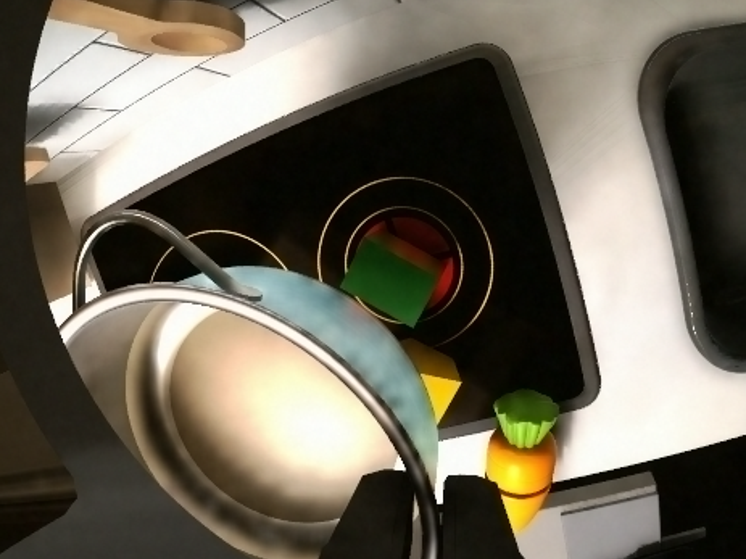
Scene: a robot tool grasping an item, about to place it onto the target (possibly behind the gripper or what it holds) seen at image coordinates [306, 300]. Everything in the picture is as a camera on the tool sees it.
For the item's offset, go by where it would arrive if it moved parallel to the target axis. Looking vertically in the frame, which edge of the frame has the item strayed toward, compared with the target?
The bottom edge
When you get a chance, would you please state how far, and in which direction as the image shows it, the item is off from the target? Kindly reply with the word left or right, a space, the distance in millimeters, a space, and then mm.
right 30.6 mm
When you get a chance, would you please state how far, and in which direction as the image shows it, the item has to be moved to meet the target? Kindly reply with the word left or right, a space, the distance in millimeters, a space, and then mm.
left 30.6 mm
